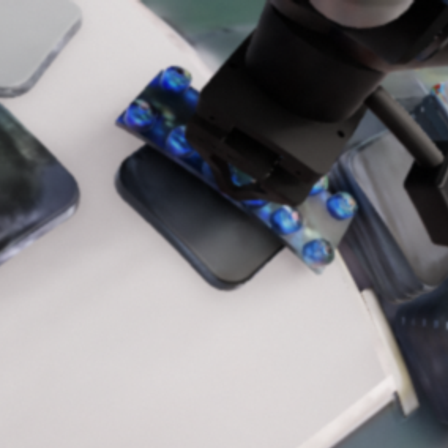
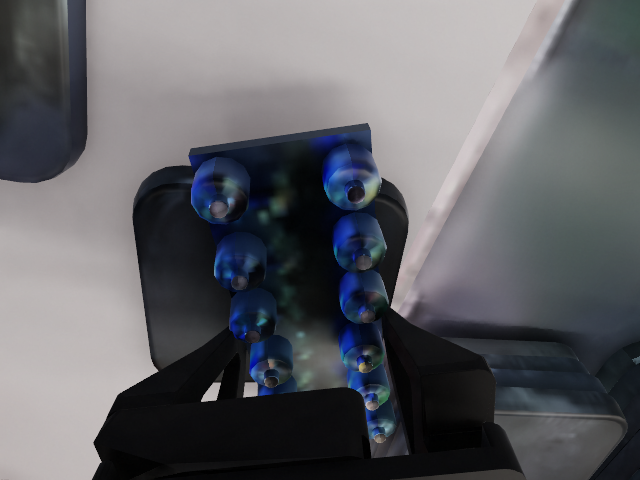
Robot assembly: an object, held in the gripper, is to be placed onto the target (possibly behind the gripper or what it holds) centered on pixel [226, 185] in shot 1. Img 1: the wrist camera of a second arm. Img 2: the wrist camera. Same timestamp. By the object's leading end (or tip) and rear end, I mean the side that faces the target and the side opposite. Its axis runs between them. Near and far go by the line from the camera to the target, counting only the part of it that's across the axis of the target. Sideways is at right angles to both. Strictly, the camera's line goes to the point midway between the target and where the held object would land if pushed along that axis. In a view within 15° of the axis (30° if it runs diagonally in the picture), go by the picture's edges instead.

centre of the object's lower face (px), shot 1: (243, 166)
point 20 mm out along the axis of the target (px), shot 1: (237, 174)
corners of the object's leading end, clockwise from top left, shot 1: (160, 73), (348, 218), (317, 275), (114, 124)
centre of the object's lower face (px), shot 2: (309, 309)
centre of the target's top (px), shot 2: (271, 299)
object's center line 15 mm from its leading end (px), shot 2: (312, 334)
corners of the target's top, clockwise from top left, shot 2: (125, 181), (418, 194), (374, 383), (153, 385)
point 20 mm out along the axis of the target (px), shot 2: (272, 330)
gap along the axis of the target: 8.9 mm
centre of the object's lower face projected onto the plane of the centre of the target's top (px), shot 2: (308, 296)
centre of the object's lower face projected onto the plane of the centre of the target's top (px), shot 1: (238, 171)
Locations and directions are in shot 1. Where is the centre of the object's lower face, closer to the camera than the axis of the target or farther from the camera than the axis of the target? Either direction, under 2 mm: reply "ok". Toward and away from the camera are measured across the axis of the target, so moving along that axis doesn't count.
farther
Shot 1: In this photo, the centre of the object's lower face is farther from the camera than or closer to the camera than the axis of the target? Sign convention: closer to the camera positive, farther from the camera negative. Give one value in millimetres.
-17.0
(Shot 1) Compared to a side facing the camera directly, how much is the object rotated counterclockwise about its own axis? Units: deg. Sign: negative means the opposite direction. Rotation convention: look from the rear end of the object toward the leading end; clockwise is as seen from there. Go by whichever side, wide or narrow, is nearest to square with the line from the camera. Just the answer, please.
+9
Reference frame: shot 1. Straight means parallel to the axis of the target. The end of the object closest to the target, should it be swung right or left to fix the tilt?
It should be swung right.
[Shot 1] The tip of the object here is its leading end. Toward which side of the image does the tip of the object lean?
Left
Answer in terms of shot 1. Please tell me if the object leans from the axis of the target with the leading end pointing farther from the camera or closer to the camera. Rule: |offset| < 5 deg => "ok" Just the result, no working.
ok
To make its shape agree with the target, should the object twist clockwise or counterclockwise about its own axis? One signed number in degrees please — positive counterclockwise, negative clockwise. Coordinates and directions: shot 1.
-12
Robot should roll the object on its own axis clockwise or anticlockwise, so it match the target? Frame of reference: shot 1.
clockwise
